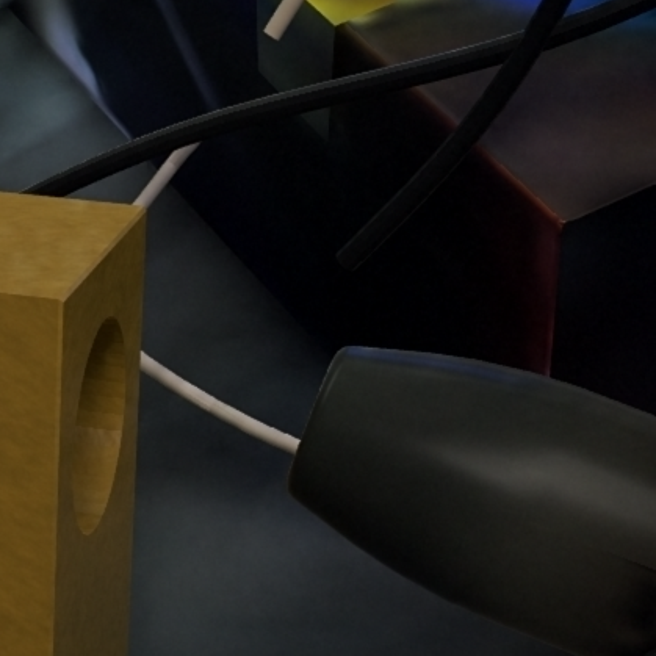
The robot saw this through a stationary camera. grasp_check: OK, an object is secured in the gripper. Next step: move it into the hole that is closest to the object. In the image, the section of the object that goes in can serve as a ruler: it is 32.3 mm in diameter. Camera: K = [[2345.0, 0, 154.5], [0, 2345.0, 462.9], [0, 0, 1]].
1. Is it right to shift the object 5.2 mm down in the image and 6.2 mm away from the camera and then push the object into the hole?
Not yet. Tilt the object's tail end 14° up in the image and 6° toward the camera, pivoting on its leading end. Then make that move, and guide it straight in.
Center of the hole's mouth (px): [100, 425]
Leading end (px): [310, 417]
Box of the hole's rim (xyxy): [72, 317, 125, 534]
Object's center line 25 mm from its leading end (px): [460, 475]
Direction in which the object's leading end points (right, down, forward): [-0.93, -0.36, 0.09]
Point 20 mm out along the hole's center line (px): [221, 440]
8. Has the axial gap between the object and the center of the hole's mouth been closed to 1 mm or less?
No
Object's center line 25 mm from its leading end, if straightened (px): [470, 436]
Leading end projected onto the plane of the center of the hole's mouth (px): [95, 392]
